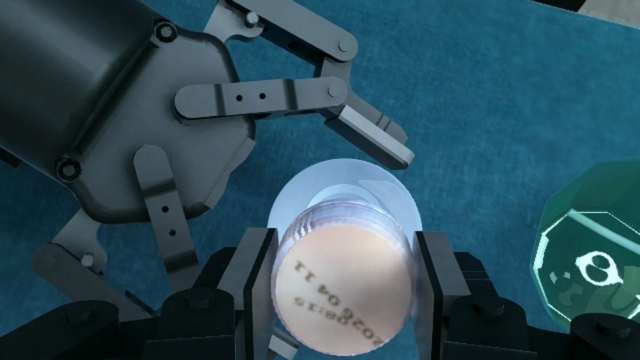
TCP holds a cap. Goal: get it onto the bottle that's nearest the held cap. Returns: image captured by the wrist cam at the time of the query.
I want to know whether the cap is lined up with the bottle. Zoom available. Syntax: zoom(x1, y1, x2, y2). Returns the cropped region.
zoom(150, 50, 460, 360)
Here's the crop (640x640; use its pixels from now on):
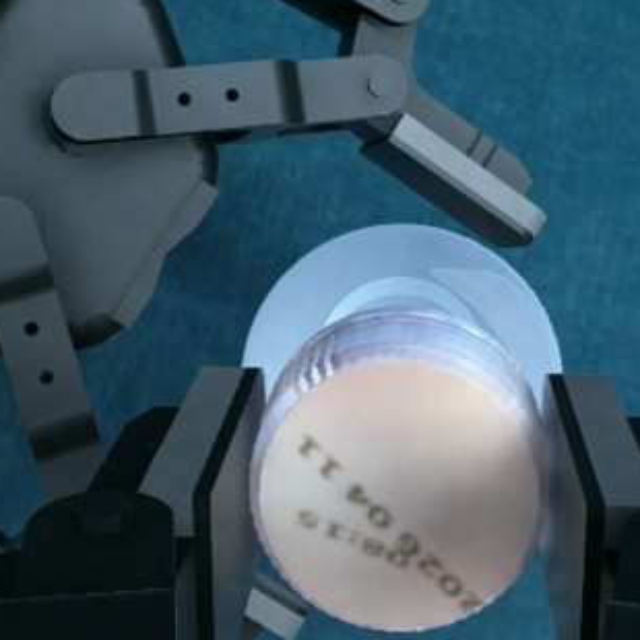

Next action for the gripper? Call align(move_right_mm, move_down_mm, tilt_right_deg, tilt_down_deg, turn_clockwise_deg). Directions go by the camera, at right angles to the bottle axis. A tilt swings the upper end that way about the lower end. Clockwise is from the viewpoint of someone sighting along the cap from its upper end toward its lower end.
align(0.5, -15.8, 1, -22, 0)
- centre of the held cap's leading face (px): x=401, y=442
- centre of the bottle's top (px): x=401, y=358
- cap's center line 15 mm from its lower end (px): x=400, y=484
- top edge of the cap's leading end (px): x=399, y=305
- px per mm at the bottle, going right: 6.7
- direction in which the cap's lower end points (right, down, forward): [0.05, -0.16, 0.99]

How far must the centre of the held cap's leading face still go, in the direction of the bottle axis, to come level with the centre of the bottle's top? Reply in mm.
Hard to tell from nearly end-on: roughly 23 to 44 mm. A side view would settle it.
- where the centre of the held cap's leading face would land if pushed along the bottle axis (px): x=398, y=465
